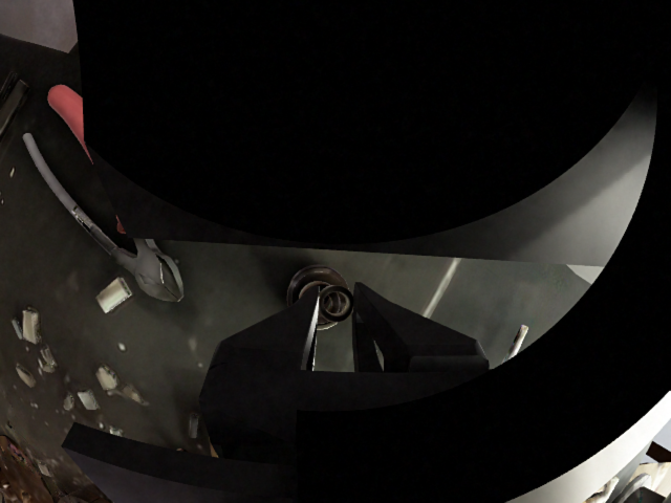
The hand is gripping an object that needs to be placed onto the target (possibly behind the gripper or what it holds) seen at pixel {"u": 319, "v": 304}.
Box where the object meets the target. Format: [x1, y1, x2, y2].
[280, 240, 400, 360]
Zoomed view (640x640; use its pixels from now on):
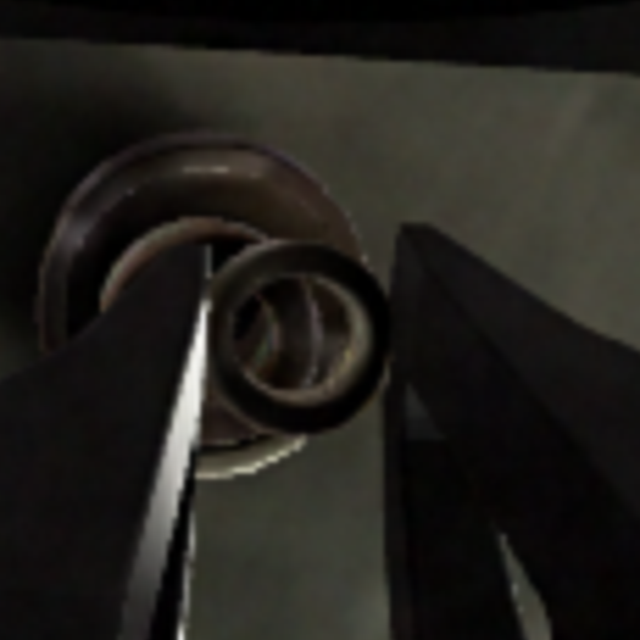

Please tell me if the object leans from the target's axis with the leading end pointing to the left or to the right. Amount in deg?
right, 3°

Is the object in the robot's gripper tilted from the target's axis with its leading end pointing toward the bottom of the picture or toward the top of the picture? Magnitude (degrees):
down, 10°

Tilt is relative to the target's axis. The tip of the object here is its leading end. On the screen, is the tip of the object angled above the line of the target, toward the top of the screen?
No

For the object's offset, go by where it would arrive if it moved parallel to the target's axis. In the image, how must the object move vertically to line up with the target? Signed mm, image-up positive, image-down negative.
-1.0 mm

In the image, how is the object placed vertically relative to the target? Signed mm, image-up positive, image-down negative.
+1.0 mm
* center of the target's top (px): (210, 340)
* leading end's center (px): (291, 333)
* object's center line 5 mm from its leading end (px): (294, 336)
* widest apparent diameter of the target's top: 224 px
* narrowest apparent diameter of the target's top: 215 px
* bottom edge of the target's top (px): (211, 448)
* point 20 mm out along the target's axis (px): (227, 399)
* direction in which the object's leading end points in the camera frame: [-0.06, 0.10, 0.99]
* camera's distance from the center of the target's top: 15.2 cm

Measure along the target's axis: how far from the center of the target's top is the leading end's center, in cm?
Can't tell exactly from nearly end-on: probably 0.00 to 0.70 cm. A side view would settle it.
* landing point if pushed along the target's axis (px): (288, 327)
